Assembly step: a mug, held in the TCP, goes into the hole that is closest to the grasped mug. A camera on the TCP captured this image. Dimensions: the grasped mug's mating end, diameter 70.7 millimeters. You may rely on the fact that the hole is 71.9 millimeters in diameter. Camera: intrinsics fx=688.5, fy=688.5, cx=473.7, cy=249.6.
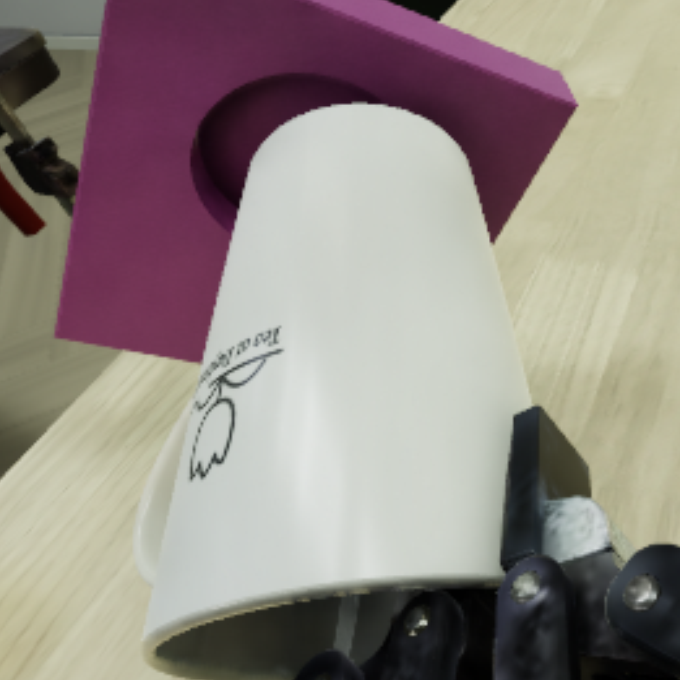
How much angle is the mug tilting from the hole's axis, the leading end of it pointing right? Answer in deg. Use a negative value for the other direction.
1

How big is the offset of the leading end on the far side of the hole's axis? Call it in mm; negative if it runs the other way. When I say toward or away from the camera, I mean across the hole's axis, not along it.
-3.9

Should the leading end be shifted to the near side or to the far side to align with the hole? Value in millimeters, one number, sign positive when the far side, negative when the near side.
3.9

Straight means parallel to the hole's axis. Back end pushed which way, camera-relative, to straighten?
Toward the camera.

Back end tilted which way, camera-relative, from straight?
Away from the camera.
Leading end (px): (364,184)
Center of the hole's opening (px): (308,176)
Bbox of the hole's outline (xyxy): [190, 73, 418, 259]
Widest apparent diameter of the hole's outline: 230 px
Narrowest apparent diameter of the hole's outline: 185 px
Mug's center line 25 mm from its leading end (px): (364,246)
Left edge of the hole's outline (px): (190,171)
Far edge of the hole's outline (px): (309,260)
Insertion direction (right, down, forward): [-0.14, -0.64, 0.75]
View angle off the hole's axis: 34 degrees
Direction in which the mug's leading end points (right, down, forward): [-0.10, -0.78, 0.62]
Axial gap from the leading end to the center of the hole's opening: 9.5 mm
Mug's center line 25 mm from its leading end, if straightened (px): (366,234)
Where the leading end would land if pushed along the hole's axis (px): (363,168)
